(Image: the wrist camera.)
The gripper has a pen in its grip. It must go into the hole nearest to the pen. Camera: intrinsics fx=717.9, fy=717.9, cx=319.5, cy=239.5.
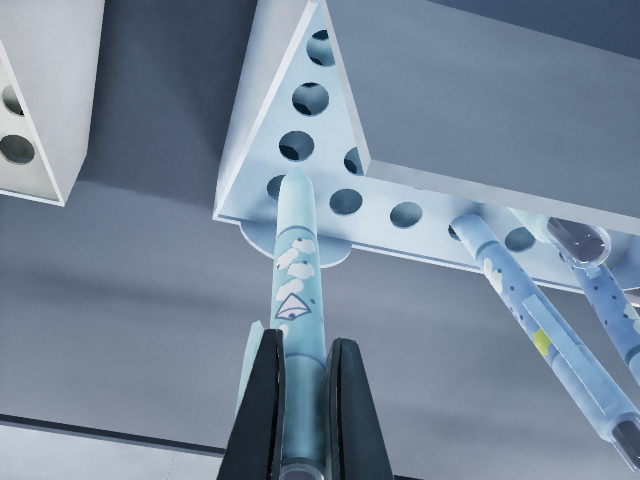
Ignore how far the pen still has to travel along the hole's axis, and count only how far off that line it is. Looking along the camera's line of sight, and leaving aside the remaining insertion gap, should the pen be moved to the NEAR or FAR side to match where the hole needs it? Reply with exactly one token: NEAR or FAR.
NEAR
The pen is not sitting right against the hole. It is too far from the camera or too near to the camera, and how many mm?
Too far from the camera, by 1.7 mm.
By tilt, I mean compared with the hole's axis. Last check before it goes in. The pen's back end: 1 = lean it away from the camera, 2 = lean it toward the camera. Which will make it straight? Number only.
1
